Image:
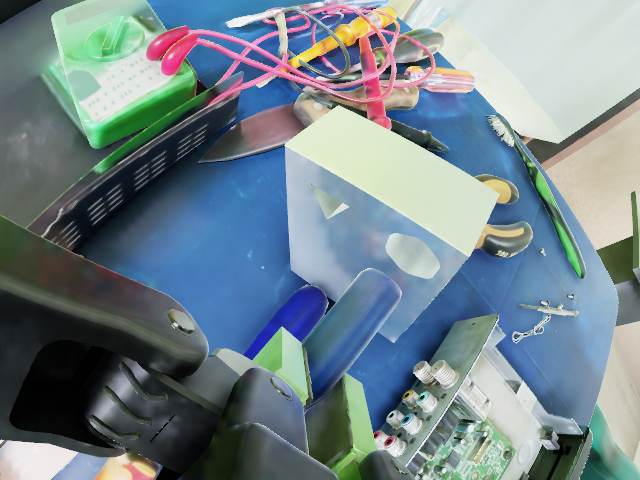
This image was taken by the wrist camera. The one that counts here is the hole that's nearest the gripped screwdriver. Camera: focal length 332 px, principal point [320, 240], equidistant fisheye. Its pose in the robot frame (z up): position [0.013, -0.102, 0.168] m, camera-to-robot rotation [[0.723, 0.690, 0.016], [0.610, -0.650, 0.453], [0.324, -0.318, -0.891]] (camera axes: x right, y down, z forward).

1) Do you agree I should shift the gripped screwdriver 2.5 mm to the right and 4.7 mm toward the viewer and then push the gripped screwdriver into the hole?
No. Tilt the gripped screwdriver's tail end 8° toward the viewer, pivoting on its leading end. Then make that move, and slide it straight in.

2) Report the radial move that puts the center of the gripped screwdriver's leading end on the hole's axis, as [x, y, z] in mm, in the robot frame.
[1.0, 0.0, 5.3]

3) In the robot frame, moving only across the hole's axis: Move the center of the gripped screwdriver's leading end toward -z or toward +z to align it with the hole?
+z

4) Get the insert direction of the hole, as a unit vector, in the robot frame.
[0.00, 1.00, 0.00]
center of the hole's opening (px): [411, 256]
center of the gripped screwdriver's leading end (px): [385, 280]
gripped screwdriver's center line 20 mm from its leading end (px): [346, 330]
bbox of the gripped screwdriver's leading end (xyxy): [367, 265, 403, 294]
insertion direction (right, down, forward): [0.61, -0.65, 0.45]
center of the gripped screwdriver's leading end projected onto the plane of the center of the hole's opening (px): [400, 259]
